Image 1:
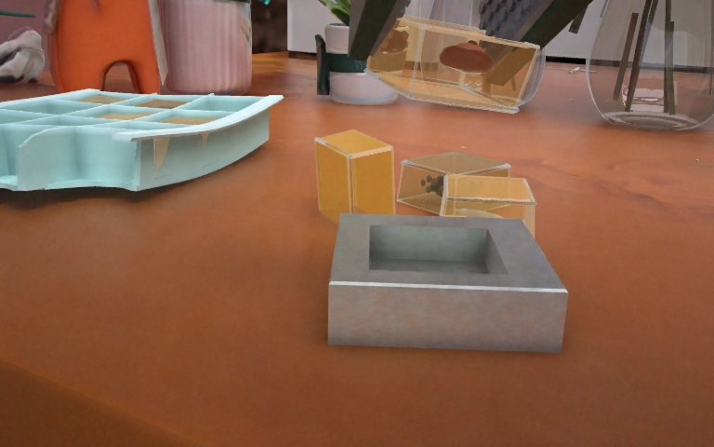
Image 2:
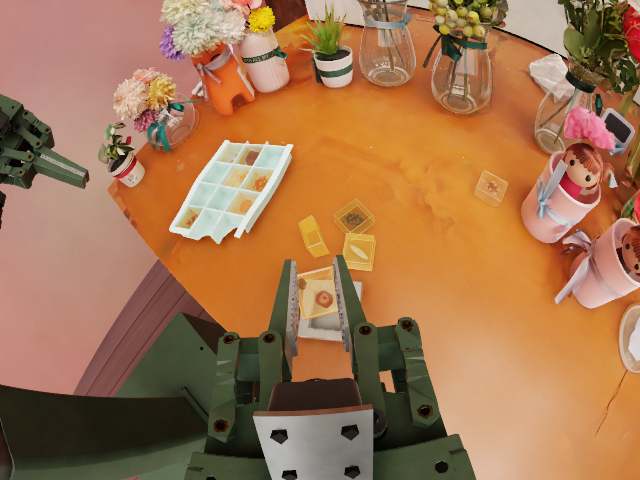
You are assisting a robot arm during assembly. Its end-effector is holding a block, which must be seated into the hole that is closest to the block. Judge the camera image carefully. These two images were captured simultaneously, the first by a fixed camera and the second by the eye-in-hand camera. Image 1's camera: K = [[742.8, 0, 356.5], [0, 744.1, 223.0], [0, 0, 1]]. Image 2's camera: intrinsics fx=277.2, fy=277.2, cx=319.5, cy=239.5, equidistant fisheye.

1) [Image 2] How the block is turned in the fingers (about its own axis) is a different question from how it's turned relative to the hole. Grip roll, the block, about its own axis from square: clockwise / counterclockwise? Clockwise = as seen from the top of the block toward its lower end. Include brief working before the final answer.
Across its lower end, its midline runs from (300, 300) to (337, 291)
Square in the fingers, that would run from (299, 297) to (337, 294)
So it's rolled about 9° counterclockwise
Answer: Counterclockwise
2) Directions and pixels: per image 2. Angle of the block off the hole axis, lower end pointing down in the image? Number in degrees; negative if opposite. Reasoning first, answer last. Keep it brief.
Lower end at (318, 296)
10 mm back along its center line: (318, 293)
If it were straight, that would be at (316, 293)
The difference has a component of 0.5 px down in the image
At about 1.36 px/mm, that's 0.5 / 1.36 = 0.4 mm
Its top leans asin(0.4 / 10) = 2° that way, so its lower end points up in the image
Answer: -2
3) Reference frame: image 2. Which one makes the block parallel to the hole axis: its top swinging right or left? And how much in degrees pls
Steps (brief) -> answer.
Lower end at (318, 296)
10 mm back along its center line: (318, 293)
If it were straight, that would be at (316, 293)
The difference has a component of 2.2 px right
At about 1.38 px/mm, that's 2.2 / 1.38 = 1.6 mm
Its top leans asin(1.6 / 10) = 9° that way, so its lower end points left
Answer: Left, 9 degrees
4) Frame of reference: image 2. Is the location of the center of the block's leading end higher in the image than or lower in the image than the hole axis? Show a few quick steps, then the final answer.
Lower end at (318, 296), hole at (328, 310)
Gap along the axis ≈ 37.5 mm
Pushed straight in, it lands at (327, 306)
Its miss has a component of 4.2 px up in the image
Scale that way ≈ 1.12 px/mm
Offset = 4.2 / 1.12 = 3.8 mm
Answer: Higher
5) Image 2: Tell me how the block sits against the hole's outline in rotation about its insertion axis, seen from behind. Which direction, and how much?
Counterclockwise, 20 degrees
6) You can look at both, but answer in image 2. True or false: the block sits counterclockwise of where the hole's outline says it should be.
True.
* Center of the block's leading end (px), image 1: (437, 93)
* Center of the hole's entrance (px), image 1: (433, 247)
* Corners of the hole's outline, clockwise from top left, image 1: (369, 224), (487, 228), (508, 274), (368, 269)
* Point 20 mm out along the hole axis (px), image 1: (437, 168)
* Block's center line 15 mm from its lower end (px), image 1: (451, 29)
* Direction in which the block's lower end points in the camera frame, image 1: [-0.19, 0.93, 0.31]
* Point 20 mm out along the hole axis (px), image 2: (323, 305)
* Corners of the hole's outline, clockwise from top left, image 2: (312, 290), (348, 292), (344, 331), (307, 328)
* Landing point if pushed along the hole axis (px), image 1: (428, 242)
